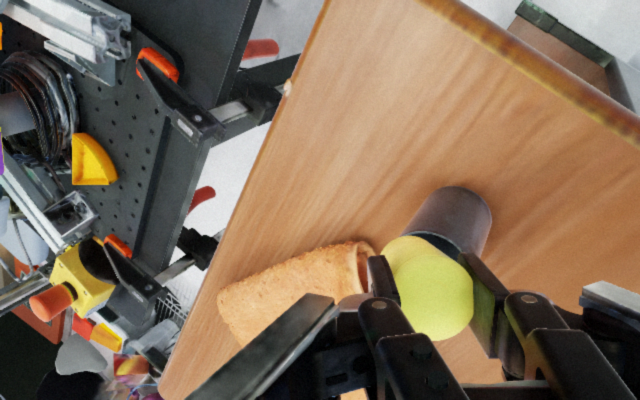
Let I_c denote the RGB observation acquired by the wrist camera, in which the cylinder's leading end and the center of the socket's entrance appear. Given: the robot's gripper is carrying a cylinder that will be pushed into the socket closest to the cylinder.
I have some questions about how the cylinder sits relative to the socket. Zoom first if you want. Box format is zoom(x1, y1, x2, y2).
zoom(240, 110, 530, 400)
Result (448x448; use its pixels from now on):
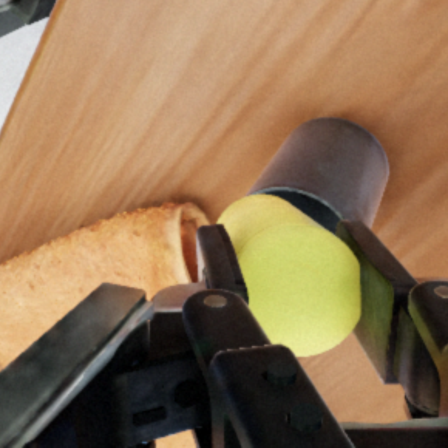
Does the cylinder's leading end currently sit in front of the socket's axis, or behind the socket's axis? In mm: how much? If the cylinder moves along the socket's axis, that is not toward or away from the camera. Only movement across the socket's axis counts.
9.4 mm in front
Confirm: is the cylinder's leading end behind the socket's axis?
No
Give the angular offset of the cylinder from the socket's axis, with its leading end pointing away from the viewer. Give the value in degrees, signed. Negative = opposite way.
32
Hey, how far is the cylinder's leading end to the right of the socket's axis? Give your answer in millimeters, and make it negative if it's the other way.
-8.7
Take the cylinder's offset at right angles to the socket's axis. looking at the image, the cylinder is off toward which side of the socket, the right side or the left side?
the left side
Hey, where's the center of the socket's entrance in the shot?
x=291, y=245
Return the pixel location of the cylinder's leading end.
x=261, y=241
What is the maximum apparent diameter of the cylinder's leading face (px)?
96
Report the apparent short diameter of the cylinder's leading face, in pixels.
94
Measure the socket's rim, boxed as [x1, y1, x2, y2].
[232, 190, 354, 296]
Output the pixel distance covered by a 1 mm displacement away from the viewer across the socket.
2.4
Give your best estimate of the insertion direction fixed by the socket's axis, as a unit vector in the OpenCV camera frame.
[0.48, -0.41, 0.78]
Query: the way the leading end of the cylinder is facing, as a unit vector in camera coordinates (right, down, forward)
[0.07, -0.03, 1.00]
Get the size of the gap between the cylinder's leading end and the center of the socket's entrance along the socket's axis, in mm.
18.5
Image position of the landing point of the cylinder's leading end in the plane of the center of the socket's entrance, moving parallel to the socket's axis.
x=278, y=212
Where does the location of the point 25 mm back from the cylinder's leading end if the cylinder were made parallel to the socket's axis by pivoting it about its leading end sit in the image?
x=233, y=288
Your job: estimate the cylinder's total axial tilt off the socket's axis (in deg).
35
